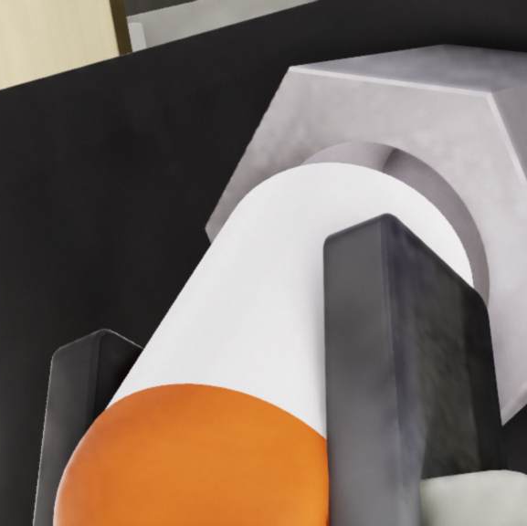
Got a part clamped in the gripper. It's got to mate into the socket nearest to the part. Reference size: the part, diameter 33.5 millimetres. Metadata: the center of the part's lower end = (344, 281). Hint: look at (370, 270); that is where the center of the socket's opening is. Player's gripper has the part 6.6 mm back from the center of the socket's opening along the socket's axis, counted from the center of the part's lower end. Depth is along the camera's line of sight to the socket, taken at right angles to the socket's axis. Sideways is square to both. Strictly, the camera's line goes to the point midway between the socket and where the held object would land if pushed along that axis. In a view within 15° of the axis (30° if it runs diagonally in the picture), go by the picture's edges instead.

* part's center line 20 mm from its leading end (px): (300, 367)
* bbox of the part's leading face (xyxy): [221, 160, 474, 389]
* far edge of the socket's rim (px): (281, 312)
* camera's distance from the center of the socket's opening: 13.2 cm
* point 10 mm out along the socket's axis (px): (329, 289)
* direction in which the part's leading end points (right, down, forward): [0.26, -0.46, 0.85]
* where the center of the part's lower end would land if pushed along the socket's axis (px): (370, 268)
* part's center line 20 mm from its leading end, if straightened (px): (249, 327)
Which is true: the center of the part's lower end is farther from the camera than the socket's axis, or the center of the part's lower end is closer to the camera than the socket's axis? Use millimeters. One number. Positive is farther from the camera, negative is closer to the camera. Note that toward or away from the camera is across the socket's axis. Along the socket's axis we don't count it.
-0.2
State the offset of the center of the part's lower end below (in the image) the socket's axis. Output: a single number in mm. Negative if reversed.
-0.2
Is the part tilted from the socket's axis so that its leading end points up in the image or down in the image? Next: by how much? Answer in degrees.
19 degrees up
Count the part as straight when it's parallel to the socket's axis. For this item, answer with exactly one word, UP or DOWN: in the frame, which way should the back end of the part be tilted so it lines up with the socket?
UP
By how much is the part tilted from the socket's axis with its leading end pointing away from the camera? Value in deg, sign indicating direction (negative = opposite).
10
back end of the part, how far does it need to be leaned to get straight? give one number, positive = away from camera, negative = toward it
+10°
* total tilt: 21 degrees
